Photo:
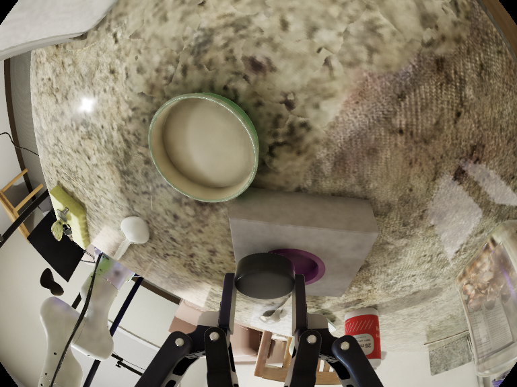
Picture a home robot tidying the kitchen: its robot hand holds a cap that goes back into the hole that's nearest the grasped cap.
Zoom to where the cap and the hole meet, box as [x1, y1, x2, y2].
[190, 120, 390, 320]
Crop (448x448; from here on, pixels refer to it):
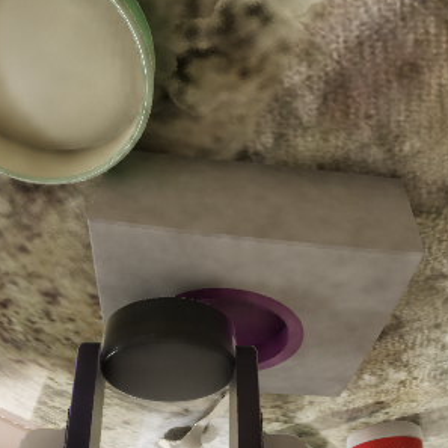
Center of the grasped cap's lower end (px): (169, 335)
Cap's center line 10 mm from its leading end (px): (168, 363)
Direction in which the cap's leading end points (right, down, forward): [0.04, -0.59, 0.81]
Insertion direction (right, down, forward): [0.19, -0.59, 0.78]
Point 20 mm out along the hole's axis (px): (219, 389)
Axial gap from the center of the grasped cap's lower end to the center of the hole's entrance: 8 mm
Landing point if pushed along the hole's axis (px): (173, 314)
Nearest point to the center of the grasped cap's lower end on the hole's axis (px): (223, 356)
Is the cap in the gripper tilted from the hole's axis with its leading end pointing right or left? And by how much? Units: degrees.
8° left
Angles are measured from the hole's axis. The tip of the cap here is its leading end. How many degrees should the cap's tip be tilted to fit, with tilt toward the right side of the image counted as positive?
8°
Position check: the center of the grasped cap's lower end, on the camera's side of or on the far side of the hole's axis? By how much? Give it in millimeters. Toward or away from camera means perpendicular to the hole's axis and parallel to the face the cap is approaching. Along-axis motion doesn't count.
8 mm to the camera's side
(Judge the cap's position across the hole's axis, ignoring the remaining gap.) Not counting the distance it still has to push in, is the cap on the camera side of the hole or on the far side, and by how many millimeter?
On the camera side, 8 mm.
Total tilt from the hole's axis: 8°
